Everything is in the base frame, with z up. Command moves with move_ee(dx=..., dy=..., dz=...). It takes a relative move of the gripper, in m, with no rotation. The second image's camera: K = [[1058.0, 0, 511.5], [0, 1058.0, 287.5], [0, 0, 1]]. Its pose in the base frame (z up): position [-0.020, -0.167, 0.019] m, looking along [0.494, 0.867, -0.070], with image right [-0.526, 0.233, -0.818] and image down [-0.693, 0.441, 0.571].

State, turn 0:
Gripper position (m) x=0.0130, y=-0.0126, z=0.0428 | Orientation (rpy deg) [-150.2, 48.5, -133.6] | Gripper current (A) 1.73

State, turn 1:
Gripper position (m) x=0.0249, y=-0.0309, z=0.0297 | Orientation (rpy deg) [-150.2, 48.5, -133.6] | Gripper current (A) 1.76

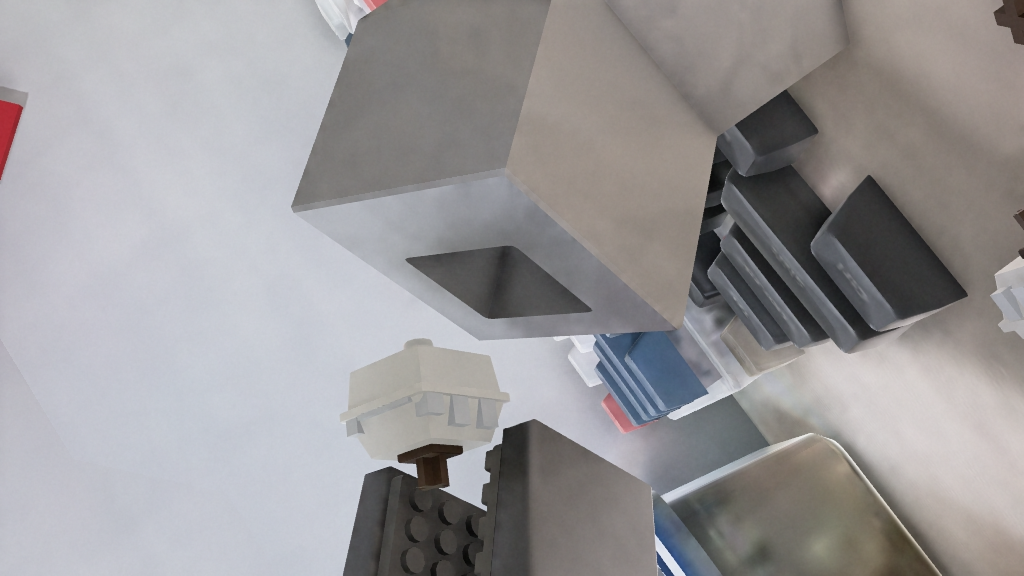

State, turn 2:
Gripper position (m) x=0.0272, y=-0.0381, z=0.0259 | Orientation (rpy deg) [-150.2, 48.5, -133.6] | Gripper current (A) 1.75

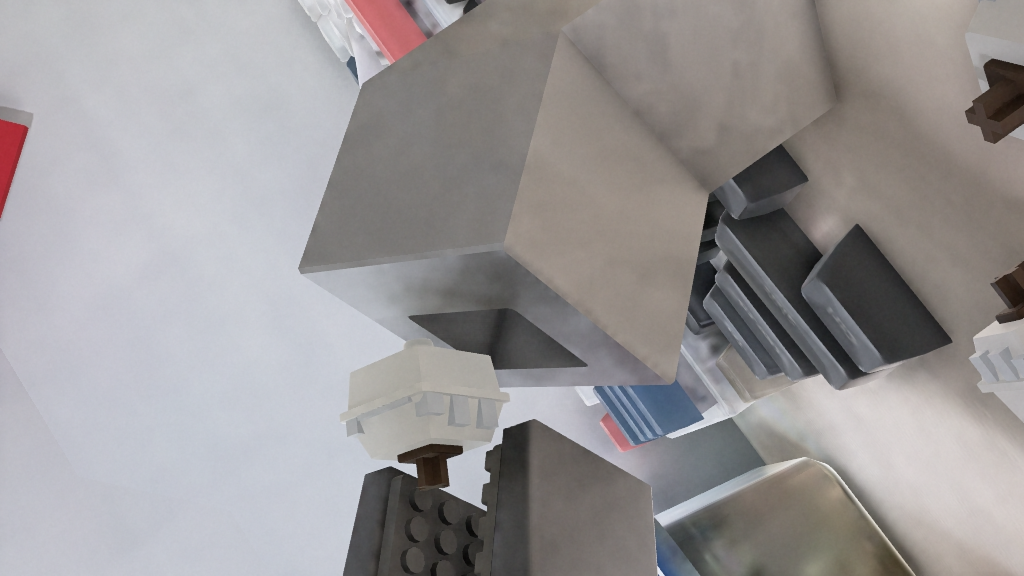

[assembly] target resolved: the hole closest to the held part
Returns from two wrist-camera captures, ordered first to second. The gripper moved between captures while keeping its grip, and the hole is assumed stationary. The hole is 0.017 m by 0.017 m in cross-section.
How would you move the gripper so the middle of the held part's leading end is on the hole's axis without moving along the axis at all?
move_ee(dx=-0.0070, dy=0.0020, dz=-0.0066)
